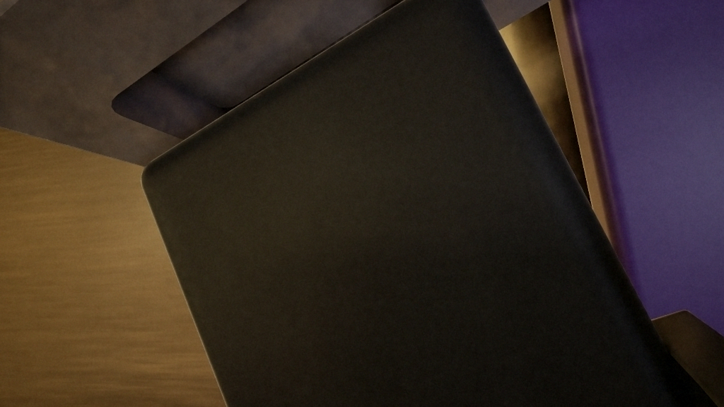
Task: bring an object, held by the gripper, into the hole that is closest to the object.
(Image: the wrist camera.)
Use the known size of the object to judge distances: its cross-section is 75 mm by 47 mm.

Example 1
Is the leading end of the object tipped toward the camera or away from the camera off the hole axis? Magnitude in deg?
10 deg toward
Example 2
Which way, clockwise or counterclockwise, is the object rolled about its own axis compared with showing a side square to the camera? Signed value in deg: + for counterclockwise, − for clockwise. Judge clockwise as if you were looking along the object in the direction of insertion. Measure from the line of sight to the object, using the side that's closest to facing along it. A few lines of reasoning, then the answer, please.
Across its leading end, its midline runs from (204, 172) to (463, 18)
Square to the camera, that would run from (181, 166) to (460, 38)
So it's rolled about 16° counterclockwise
Answer: 16
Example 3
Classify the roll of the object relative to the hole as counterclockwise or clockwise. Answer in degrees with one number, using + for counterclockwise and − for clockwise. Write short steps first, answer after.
Across its leading end, its midline runs from (204, 172) to (463, 18)
Matched to the hole, that would run from (203, 171) to (463, 19)
So it's rolled about 1° counterclockwise
Answer: 1
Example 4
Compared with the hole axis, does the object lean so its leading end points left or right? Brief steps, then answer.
Leading end at (320, 103)
50 mm back along its center line: (411, 301)
If it were straight, that would be at (405, 307)
The difference has a component of 7.7 px right
At about 4.77 px/mm, that's 7.7 / 4.77 = 1.6 mm
Its tail end leans asin(1.6 / 50) = 2° that way, so its leading end points left
Answer: left
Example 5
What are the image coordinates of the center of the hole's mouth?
(304, 65)
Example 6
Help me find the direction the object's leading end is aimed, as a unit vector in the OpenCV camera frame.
[-0.41, -0.90, 0.12]
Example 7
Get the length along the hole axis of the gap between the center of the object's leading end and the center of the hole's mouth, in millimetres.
11.2
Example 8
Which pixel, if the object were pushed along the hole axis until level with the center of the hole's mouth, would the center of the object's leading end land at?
(304, 65)
